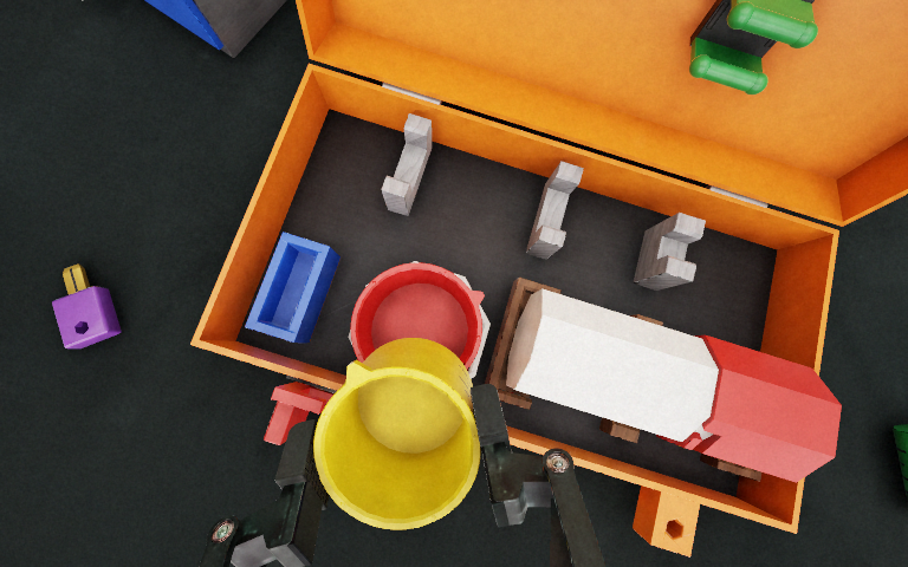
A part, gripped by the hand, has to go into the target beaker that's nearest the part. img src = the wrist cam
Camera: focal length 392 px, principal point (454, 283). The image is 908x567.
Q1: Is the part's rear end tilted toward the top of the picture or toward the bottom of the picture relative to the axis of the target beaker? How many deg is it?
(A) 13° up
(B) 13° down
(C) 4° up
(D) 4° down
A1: B

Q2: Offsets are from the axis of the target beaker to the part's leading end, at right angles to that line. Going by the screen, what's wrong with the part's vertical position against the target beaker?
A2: It's low

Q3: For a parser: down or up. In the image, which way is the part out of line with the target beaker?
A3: down

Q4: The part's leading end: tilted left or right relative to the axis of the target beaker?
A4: right

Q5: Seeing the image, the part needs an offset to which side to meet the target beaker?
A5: The right

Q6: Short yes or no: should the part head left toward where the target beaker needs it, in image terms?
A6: No
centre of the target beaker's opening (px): (417, 327)
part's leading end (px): (413, 397)
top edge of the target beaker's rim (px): (417, 268)
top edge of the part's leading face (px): (412, 337)
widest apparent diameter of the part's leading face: 121 px
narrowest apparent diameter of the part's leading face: 118 px
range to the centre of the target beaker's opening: 16.9 cm
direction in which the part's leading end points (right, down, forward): [0.00, -0.06, 1.00]
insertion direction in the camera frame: [-0.05, 0.16, 0.99]

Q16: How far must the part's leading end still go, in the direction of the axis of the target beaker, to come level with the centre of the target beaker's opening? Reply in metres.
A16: Hard to tell from nearly end-on: roughly 0.0000 to 0.0140 m. A side view would settle it.
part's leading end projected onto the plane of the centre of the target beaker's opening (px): (413, 395)
